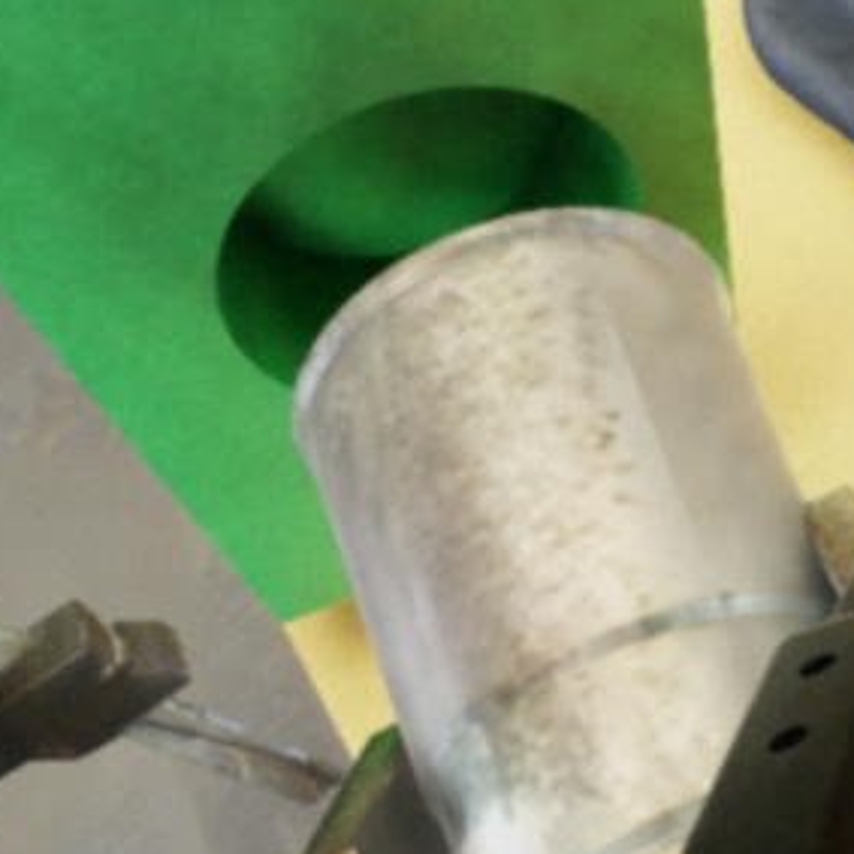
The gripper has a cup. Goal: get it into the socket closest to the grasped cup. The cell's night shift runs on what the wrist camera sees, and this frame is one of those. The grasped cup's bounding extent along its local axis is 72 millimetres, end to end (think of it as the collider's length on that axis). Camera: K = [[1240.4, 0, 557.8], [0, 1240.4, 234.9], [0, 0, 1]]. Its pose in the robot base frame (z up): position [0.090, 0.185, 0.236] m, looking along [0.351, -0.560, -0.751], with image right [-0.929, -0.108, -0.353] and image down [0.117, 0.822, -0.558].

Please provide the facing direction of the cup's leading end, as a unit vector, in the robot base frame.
[0.44, -0.90, -0.01]

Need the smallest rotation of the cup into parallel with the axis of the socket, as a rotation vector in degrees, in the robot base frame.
[-1, 0, -1]

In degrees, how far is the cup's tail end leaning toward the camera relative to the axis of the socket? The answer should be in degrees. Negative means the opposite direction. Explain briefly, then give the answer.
Leading end at (519, 377)
50 mm back along its center line: (643, 701)
If it were straight, that would be at (639, 705)
The difference has a component of 2.0 px toward the camera
At about 3.21 px/mm, that's 2.0 / 3.21 = 0.6 mm
Its tail end leans asin(0.6 / 50) = 1° that way, so its leading end points away from the camera
Answer: 1

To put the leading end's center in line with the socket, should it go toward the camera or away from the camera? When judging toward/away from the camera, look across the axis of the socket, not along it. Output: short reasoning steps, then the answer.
Leading end at (519, 377), socket at (439, 265)
Gap along the axis ≈ 23.8 mm
Pushed straight in, it lands at (476, 260)
Its miss has a component of 7.7 px away from the camera
Scale that way ≈ 4.27 px/mm
Offset = 7.7 / 4.27 = 1.8 mm
Answer: Toward

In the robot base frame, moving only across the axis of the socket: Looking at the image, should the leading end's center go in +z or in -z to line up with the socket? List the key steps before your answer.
Move right ≈ -5.6 mm, along [-0.88, -0.42, -0.21]
Move away from the camera ≈ -1.8 mm, along [0.19, 0.09, -0.98]
z: -5.6 × -0.21 + -1.8 × -0.98 = 2.9 mm
Answer: +z

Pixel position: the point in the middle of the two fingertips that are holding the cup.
(647, 674)

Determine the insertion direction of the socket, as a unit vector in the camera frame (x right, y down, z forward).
[-0.30, -0.69, 0.66]

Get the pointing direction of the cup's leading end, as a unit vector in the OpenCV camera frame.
[-0.31, -0.68, 0.66]

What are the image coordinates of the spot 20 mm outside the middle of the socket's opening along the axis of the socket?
(472, 363)
